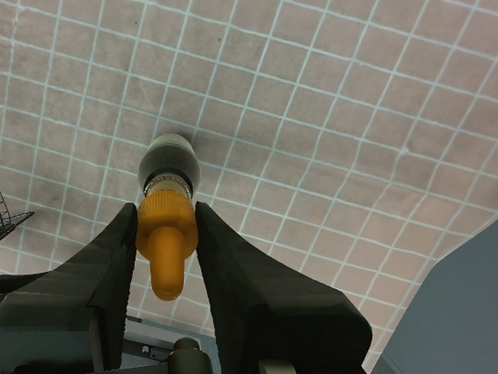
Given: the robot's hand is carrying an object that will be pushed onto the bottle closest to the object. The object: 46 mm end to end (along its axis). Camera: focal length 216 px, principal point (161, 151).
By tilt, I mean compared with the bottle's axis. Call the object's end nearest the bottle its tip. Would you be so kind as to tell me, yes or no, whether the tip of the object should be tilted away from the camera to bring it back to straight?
Yes
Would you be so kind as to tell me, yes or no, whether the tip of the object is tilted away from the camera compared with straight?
No
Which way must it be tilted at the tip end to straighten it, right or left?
right
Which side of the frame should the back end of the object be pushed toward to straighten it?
Left
